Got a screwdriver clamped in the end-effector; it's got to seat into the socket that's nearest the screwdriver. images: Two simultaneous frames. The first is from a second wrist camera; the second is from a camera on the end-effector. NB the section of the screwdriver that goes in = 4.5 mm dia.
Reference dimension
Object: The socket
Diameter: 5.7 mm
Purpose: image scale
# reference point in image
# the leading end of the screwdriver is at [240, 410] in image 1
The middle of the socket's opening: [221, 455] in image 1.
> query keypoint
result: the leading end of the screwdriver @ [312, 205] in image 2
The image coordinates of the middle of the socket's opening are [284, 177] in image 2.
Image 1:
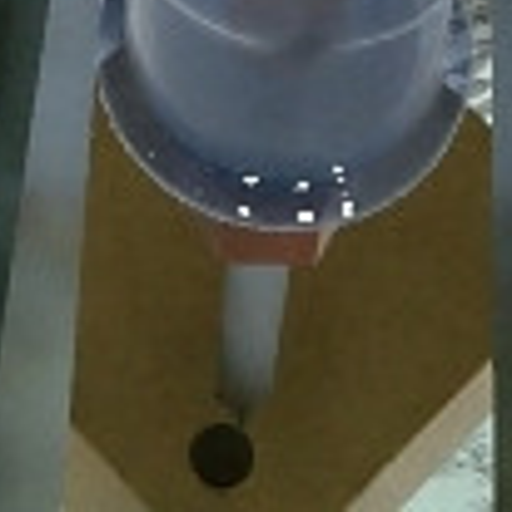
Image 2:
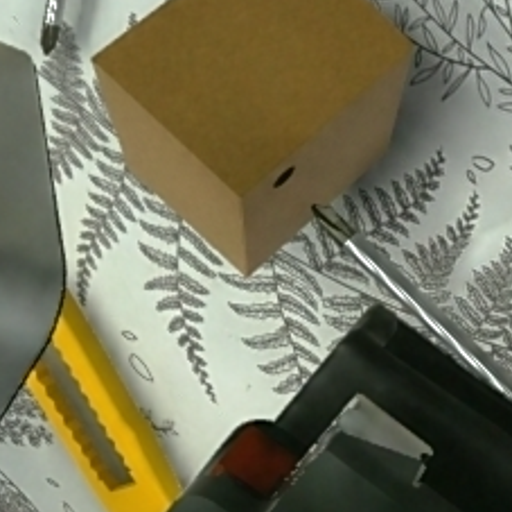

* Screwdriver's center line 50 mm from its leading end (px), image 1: [262, 227]
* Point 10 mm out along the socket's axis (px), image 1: [226, 424]
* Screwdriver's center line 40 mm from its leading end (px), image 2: [466, 349]
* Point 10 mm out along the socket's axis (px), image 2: [324, 214]
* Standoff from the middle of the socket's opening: 0.7 cm
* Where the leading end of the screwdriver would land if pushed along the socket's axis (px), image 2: [286, 180]
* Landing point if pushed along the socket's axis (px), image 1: [237, 432]

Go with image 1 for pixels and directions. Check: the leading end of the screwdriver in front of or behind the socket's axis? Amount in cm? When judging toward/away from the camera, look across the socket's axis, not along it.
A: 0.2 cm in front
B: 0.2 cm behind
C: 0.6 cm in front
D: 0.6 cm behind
B

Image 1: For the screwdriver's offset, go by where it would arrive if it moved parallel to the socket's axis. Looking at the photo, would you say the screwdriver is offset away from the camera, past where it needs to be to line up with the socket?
Yes

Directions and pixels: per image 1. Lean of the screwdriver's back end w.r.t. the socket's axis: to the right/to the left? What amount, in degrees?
Left, 1°

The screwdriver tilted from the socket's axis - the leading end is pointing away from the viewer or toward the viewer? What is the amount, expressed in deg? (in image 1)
Away, 2°

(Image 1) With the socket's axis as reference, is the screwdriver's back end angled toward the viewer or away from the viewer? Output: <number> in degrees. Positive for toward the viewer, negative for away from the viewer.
+2

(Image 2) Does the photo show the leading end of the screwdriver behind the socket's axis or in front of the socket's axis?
Behind

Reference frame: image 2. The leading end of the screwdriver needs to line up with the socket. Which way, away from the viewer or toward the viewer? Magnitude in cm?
Toward, 0.2 cm
